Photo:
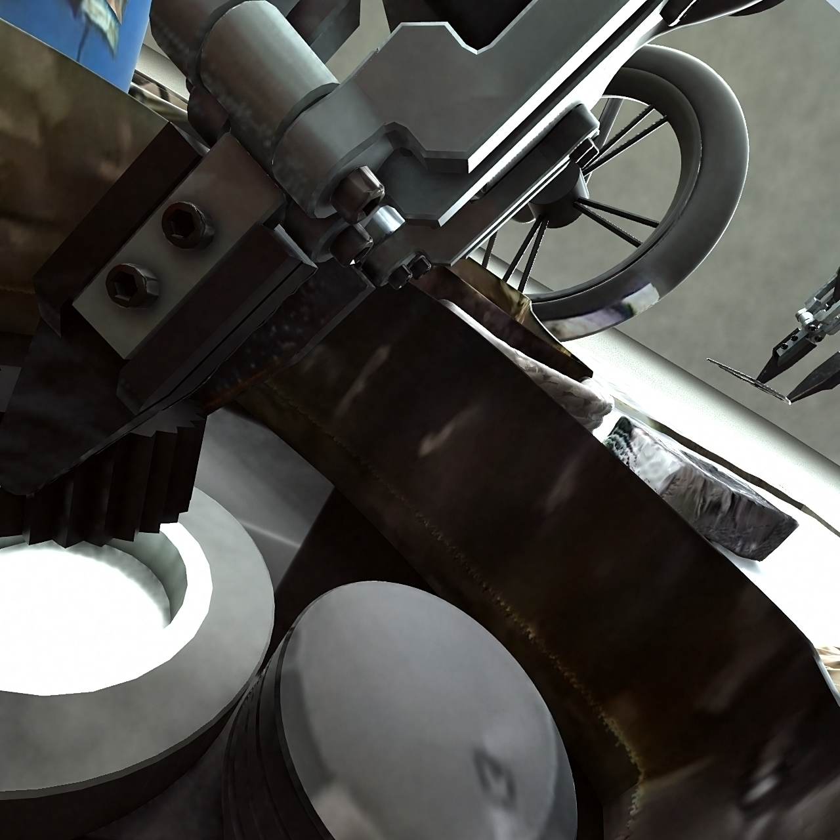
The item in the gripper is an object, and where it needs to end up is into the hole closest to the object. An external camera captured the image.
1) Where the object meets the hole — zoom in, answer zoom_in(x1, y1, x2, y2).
zoom_in(0, 260, 460, 720)
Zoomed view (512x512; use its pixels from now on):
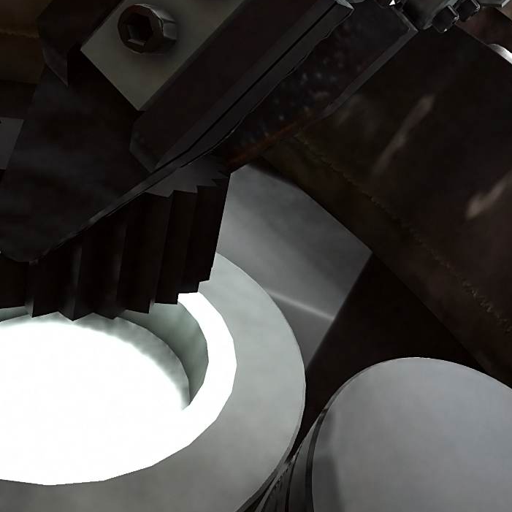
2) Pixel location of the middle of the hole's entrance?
(88, 347)
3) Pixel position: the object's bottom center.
(93, 259)
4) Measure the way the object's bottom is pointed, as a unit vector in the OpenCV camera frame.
[-0.28, 0.92, 0.25]
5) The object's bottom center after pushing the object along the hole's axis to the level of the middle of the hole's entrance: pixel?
(68, 329)
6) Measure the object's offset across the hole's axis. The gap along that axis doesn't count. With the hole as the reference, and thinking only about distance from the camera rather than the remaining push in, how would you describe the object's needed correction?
Closer to the camera
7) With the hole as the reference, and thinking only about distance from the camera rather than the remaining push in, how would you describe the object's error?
Further from the camera than the target
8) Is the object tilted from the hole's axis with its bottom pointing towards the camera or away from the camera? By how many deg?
11.5 deg towards
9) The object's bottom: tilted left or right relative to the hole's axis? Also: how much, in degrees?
9.4 deg right
